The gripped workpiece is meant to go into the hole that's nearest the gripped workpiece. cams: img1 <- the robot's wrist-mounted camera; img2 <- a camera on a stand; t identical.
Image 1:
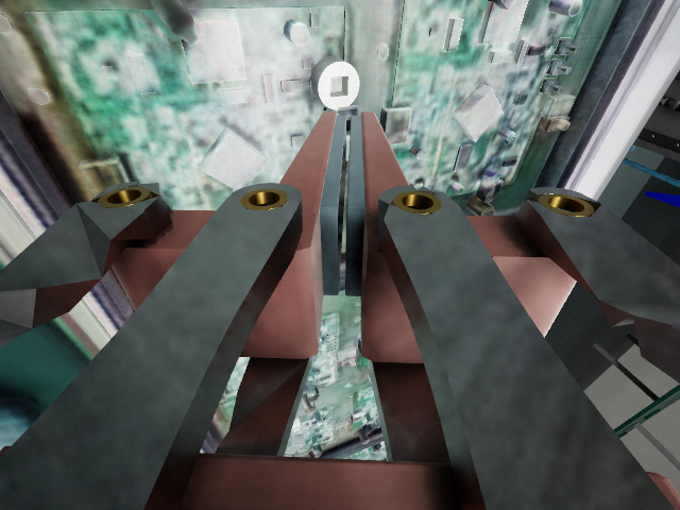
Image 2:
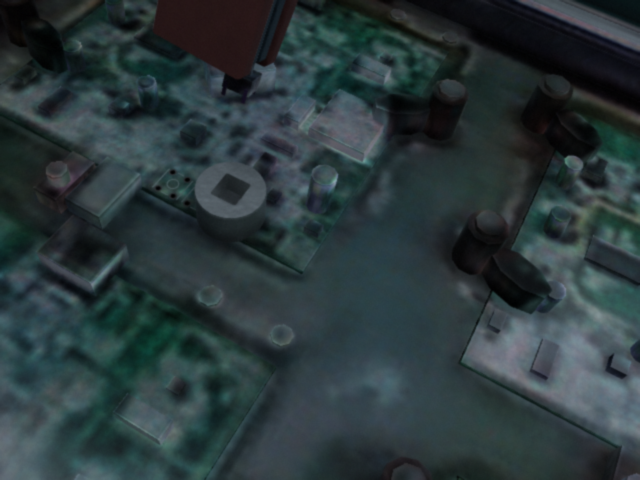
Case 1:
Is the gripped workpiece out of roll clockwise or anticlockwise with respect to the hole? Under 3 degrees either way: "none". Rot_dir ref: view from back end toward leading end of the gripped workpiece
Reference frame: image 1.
anticlockwise

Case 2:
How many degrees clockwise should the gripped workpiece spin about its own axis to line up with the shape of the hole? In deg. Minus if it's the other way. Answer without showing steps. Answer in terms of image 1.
8

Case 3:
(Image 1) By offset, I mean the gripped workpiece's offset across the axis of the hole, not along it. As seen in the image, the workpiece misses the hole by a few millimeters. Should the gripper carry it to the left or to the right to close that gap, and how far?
To the right, 6.2 mm

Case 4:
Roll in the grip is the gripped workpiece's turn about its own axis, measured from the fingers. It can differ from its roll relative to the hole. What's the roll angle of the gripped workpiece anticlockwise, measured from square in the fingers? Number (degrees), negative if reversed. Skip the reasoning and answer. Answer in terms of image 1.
8

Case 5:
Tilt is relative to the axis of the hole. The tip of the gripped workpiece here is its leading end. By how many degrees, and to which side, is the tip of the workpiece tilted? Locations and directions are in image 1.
24° to the right

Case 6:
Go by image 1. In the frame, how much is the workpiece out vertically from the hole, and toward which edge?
1.7 mm, toward the bottom edge

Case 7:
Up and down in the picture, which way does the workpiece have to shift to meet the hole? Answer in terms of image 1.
Up

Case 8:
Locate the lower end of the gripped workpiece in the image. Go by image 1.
[349, 114]

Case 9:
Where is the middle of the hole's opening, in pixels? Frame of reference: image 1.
[339, 86]

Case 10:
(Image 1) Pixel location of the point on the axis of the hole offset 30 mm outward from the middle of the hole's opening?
[373, 111]

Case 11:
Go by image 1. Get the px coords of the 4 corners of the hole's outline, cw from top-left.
[329, 77], [348, 75], [348, 95], [330, 97]

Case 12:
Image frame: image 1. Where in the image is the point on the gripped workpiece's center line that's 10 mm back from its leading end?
[348, 124]

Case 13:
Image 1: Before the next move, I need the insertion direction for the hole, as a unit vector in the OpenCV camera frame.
[-0.36, -0.62, 0.69]

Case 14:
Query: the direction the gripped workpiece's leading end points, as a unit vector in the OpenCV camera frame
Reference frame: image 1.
[0.04, -0.64, 0.77]

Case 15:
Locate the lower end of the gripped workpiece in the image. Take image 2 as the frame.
[238, 94]

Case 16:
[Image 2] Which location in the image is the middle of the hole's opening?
[230, 189]

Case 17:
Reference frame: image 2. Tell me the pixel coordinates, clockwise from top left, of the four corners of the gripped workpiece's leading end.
[221, 94], [232, 84], [255, 94], [244, 104]

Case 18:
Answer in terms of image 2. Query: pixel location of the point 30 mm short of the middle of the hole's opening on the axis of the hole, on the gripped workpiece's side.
[229, 97]

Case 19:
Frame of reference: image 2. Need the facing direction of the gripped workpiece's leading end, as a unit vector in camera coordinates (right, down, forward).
[-0.31, 0.77, 0.56]

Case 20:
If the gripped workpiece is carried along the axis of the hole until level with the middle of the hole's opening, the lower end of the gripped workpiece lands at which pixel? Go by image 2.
[238, 169]

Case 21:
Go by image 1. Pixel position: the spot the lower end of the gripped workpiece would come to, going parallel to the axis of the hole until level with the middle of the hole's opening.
[324, 93]

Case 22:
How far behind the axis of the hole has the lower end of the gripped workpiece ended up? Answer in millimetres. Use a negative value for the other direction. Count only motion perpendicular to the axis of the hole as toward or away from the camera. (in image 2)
6.2

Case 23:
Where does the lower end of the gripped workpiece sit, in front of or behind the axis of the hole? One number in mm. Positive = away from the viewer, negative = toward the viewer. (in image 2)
6.2
